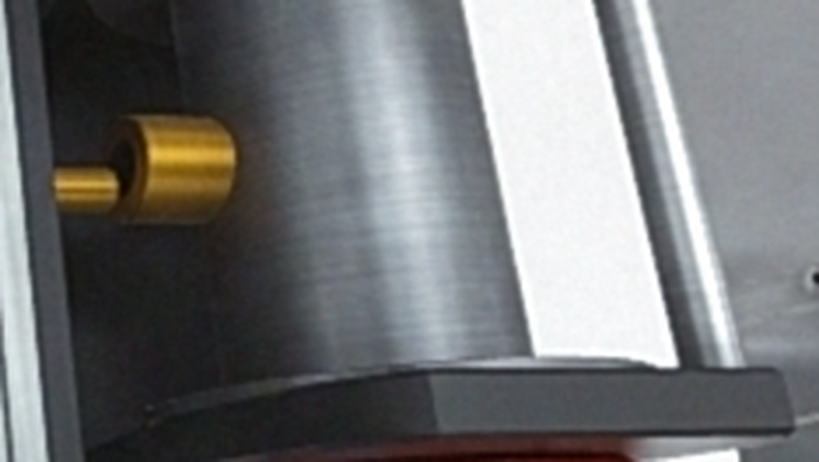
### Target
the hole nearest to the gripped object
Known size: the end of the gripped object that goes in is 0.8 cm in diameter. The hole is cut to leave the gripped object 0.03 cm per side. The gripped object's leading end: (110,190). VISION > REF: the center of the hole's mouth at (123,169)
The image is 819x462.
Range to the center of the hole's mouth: 22.9 cm
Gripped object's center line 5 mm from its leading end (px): (85,190)

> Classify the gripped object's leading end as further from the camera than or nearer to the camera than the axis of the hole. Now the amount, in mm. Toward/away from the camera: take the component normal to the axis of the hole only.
0.1 mm further

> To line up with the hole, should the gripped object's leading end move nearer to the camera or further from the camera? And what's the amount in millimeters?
0.1 mm nearer
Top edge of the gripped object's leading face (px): (111,168)
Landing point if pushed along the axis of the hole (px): (121,190)
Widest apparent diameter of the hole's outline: 50 px
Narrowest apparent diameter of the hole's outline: 23 px
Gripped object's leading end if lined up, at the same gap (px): (111,169)

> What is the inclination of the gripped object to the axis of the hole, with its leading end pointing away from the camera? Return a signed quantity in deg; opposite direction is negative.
1

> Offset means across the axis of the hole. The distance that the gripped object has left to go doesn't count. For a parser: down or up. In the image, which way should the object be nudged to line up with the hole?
up

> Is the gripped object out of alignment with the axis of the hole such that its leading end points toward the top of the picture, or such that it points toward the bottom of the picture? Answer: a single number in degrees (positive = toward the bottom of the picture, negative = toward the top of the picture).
-1
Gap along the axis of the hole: 2.3 mm
